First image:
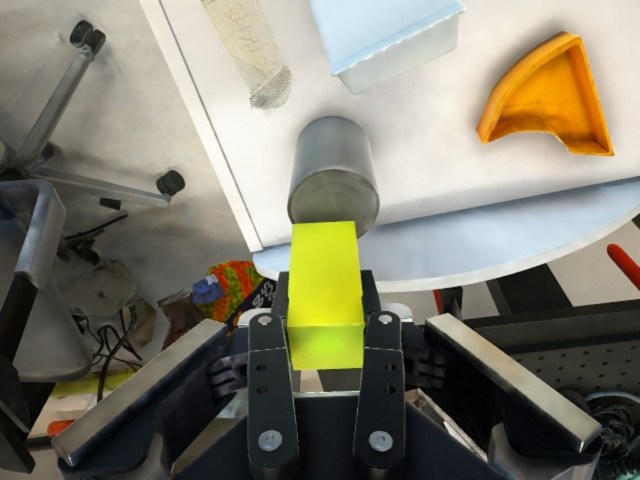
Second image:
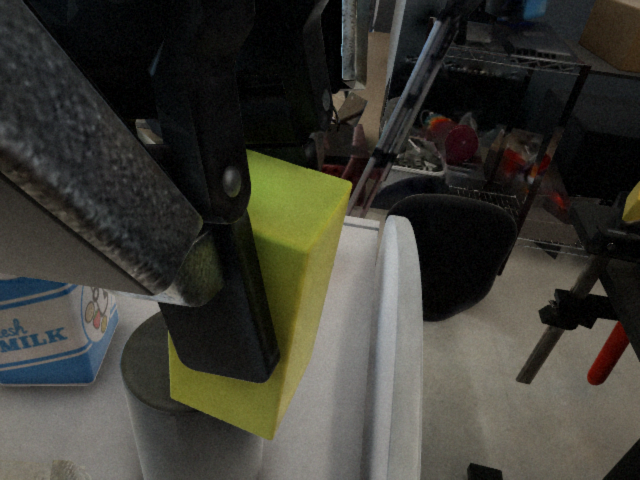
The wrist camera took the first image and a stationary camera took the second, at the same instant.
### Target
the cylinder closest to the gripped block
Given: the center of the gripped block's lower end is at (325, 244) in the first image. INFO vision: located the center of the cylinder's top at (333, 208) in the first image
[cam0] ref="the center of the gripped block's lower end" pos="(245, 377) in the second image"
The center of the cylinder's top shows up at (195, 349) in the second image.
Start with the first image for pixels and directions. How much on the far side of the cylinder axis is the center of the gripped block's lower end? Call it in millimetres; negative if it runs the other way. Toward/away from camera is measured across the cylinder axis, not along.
19
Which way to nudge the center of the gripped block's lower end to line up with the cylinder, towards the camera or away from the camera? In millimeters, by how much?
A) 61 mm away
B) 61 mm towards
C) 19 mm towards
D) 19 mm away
C
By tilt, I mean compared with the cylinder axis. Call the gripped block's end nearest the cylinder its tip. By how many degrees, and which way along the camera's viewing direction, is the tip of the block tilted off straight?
3° toward the camera
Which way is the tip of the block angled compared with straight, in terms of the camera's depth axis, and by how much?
Toward the camera, 3°
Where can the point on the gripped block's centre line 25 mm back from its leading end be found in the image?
(325, 281)
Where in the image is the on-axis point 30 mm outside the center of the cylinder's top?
(334, 248)
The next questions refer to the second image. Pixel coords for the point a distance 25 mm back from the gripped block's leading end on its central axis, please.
(252, 314)
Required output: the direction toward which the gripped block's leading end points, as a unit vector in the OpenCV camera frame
[-0.17, 0.80, 0.58]
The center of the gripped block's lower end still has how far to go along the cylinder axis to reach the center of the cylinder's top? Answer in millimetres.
3 mm
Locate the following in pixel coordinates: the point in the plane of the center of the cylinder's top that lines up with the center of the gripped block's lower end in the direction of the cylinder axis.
(245, 383)
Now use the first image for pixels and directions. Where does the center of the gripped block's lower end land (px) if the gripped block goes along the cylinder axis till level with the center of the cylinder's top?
(325, 241)
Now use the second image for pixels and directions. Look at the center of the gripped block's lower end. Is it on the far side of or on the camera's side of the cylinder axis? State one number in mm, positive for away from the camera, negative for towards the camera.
-14
